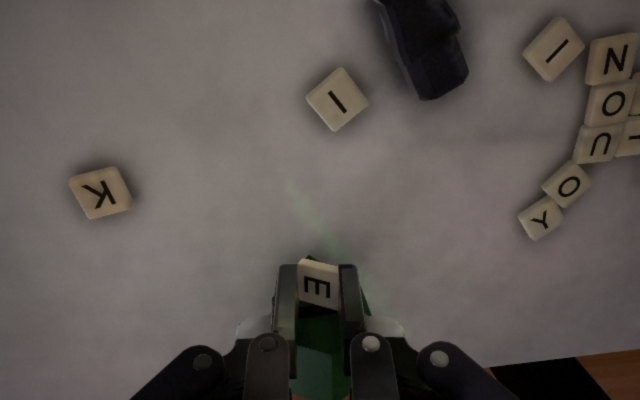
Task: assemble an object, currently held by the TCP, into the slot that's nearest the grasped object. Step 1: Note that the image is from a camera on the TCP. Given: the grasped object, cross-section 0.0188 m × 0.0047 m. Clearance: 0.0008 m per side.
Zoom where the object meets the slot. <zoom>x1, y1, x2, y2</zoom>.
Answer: <zoom>280, 240, 390, 350</zoom>
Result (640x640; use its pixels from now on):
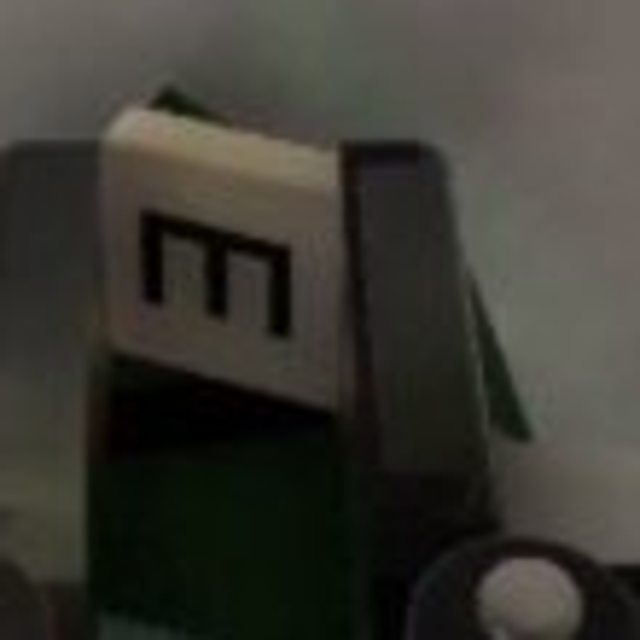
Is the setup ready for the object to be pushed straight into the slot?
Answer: Not yet. Twist the object 32° counterclockwise, as seen from its rear end. Then guide it straight in.
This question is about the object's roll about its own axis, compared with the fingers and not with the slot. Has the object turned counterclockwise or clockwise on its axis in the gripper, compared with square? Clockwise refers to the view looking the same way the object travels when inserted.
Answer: Clockwise
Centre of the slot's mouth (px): (240, 406)
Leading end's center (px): (239, 366)
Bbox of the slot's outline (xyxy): [92, 356, 390, 458]
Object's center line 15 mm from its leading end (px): (238, 194)
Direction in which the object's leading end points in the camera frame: [0.01, 0.88, 0.47]
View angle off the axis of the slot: 46°
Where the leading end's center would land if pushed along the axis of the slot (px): (240, 407)
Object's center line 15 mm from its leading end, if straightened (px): (233, 198)
